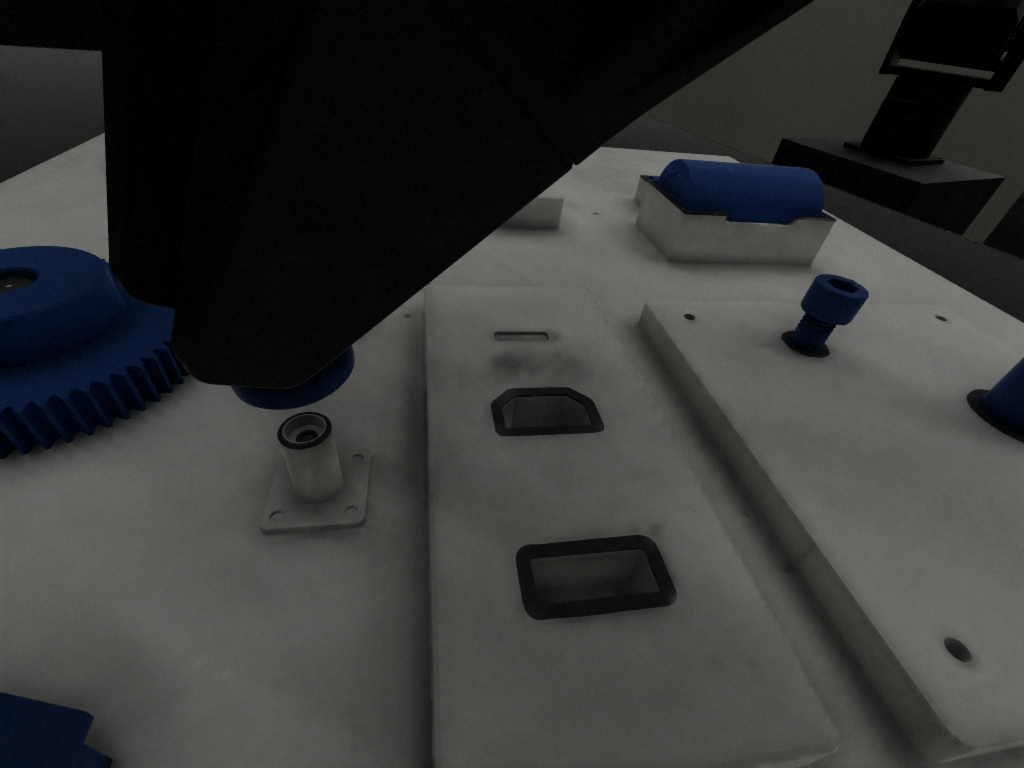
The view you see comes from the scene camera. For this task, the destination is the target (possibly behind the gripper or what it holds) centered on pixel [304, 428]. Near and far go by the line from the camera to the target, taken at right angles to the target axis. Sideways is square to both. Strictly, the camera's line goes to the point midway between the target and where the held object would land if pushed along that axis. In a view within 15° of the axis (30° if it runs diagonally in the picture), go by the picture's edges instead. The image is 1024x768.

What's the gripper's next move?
Swing the held object's back end 5° right and 3° away from the camera, pivoting on its lower end. Shift the held object 0.9 mm left and 10.7 mm away from the camera. Then slide it straight on.
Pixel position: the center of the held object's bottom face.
x=295, y=369
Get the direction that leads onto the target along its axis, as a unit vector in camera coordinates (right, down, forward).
[-0.10, 0.76, 0.64]
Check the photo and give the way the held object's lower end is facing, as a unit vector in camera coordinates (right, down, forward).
[-0.04, 0.71, 0.71]
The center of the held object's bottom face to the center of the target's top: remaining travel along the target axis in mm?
20.3 mm
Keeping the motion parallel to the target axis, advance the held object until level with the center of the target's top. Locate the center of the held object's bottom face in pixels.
x=322, y=473
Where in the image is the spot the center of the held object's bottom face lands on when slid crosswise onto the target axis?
x=276, y=325
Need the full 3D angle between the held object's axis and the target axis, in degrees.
6
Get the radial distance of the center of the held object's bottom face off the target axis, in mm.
10.7
